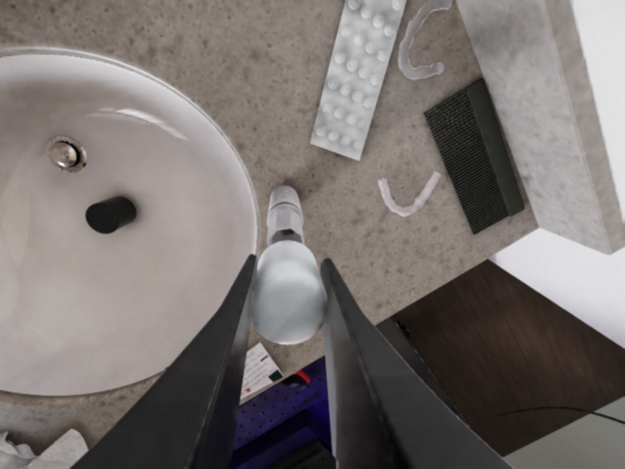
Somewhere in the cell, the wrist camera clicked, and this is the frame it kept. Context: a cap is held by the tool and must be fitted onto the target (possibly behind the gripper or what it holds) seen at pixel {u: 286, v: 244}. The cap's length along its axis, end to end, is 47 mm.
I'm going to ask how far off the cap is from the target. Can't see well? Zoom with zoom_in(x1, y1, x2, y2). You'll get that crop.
zoom_in(200, 190, 380, 370)
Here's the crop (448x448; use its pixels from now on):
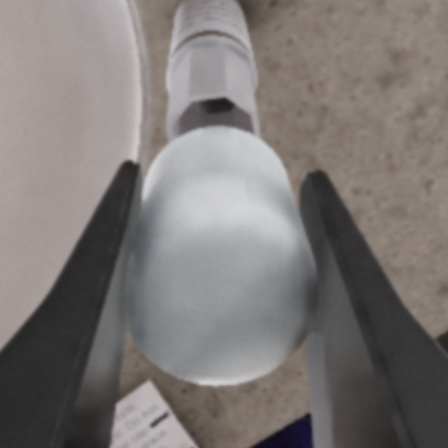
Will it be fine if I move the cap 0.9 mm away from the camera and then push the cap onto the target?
Not yet. Swing the cap's back end 6° away from the camera, pivoting on its leading end. Then make that move, and guide it straight on.
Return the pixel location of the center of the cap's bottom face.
(217,191)
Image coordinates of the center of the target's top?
(214,136)
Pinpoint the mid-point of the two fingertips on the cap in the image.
(217,175)
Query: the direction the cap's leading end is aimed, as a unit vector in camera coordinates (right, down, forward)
[-0.10, -0.25, 0.96]
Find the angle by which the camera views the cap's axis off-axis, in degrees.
21°
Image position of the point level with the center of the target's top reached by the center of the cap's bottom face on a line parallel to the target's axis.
(214,133)
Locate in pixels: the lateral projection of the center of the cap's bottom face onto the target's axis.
(216,195)
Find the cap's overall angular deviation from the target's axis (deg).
6°
